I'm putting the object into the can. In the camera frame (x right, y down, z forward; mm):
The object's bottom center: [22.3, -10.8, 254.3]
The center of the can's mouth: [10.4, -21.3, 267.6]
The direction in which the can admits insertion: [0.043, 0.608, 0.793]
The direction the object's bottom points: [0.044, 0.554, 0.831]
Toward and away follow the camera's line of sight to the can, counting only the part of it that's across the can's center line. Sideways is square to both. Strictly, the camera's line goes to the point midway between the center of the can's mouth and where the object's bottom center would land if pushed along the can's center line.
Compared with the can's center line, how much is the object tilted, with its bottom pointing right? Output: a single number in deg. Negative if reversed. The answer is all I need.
0
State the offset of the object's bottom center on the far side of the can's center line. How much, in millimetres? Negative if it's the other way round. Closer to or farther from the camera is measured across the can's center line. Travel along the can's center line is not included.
-15.9
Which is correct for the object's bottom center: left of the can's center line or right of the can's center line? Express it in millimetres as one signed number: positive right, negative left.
+12.7
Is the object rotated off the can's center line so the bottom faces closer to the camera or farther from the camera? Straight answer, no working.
Farther
